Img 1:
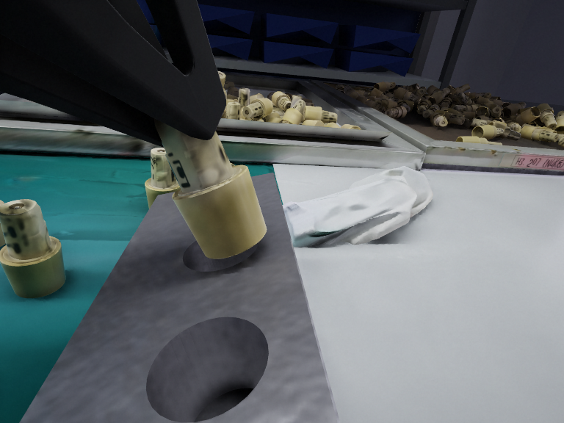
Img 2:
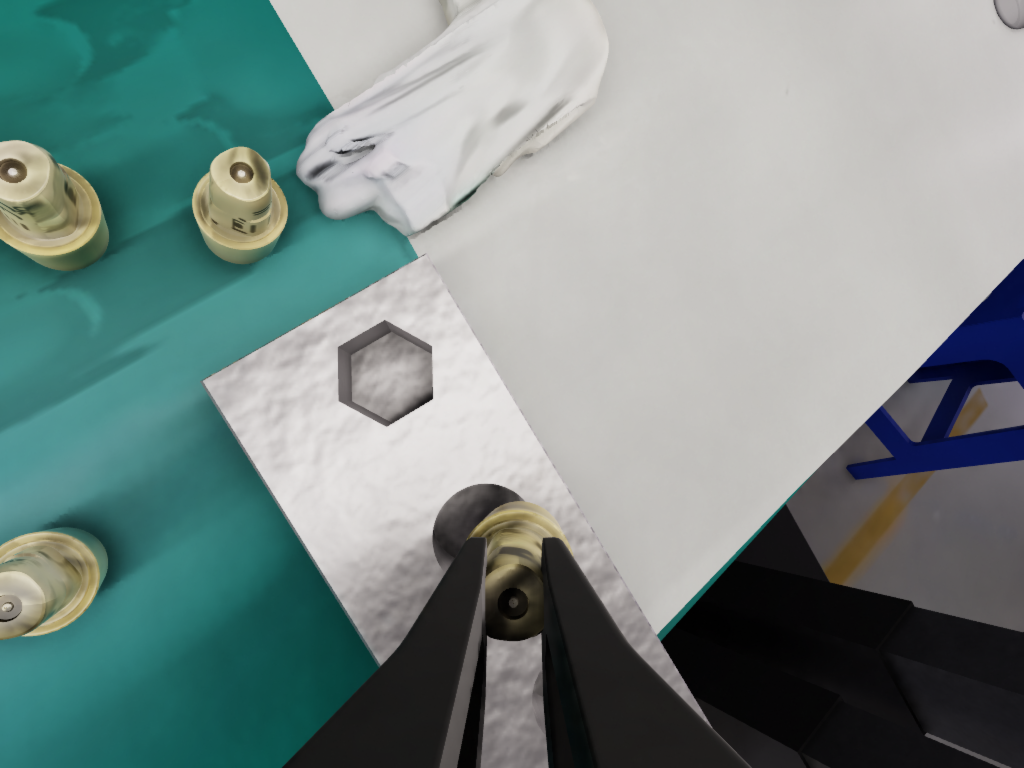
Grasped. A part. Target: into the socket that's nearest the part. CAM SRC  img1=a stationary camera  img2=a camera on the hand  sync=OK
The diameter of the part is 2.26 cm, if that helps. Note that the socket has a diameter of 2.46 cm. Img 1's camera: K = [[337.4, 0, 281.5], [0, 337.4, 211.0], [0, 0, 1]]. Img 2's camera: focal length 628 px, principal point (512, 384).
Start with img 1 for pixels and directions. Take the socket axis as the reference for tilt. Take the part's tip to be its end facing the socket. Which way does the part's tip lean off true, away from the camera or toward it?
Toward
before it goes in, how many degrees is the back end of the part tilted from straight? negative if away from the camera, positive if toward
-7°
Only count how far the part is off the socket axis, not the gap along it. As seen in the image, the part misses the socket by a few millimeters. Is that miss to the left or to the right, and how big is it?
To the right, 4.8 mm
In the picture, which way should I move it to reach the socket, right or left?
left
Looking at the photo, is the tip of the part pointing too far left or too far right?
It's pointing too far right.
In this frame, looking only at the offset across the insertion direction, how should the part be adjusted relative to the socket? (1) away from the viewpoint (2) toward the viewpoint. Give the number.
1
